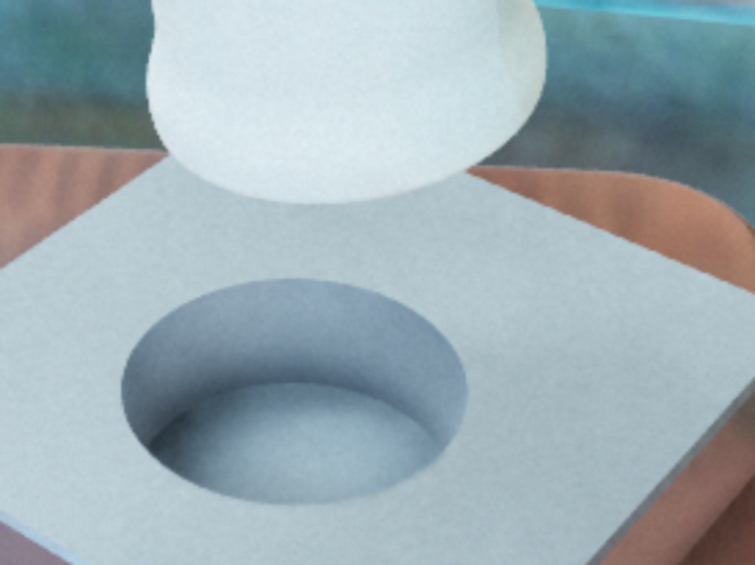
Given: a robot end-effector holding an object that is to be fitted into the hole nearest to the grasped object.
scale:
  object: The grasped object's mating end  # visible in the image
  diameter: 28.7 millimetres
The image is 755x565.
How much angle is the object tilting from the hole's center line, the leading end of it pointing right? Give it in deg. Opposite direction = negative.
7

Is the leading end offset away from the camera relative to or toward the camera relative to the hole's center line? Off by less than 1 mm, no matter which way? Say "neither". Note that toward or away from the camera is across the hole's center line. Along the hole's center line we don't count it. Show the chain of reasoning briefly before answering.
Leading end at (347, 90), hole at (294, 384)
Gap along the axis ≈ 27.3 mm
Pushed straight in, it lands at (336, 381)
Its miss has a component of 3.3 px away from the camera
Scale that way ≈ 7.58 px/mm
Offset = 3.3 / 7.58 = 0.4 mm
Answer: neither

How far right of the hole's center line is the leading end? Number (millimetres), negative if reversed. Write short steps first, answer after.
Leading end at (347, 90), hole at (294, 384)
Gap along the axis ≈ 27.3 mm
Pushed straight in, it lands at (336, 381)
Its miss has a component of 42.1 px right
Scale that way ≈ 11.62 px/mm
Offset = 42.1 / 11.62 = 3.6 mm
Answer: 3.6

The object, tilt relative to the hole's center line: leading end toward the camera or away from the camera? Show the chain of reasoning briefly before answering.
If it were straight, the object would be seen about 60° from end-on
It's seen about 58° from end-on
Its top leans 60 - 58 = 2° toward the camera, so its leading end points away from the camera
Answer: Away
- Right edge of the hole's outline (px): (467, 387)
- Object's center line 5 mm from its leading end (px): (340, 26)
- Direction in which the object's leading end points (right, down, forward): [0.12, 0.62, 0.78]
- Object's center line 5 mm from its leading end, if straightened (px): (349, 25)
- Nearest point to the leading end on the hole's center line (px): (297, 92)
